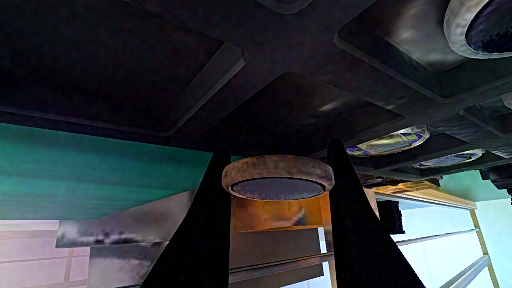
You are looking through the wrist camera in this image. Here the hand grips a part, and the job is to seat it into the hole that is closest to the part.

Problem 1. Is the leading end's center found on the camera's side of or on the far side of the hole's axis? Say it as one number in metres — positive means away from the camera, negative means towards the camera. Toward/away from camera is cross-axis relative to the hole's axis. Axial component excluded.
0.004
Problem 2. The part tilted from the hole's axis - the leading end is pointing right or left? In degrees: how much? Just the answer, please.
4 degrees right
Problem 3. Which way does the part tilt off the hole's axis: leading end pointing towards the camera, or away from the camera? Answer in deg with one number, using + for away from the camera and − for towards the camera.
5
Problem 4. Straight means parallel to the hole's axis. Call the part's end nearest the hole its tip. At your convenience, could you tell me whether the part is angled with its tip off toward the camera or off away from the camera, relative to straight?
Away
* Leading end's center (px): [277, 171]
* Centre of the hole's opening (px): [296, 130]
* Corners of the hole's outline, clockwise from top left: [193, 141], [288, 69], [408, 118], [300, 158]
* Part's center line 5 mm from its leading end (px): [277, 182]
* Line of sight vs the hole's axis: 69 degrees
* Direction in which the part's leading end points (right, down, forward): [0.02, -0.92, 0.40]
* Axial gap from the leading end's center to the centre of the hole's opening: 0.016 m
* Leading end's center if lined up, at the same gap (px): [301, 166]
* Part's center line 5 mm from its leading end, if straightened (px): [278, 182]
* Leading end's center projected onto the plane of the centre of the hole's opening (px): [273, 135]
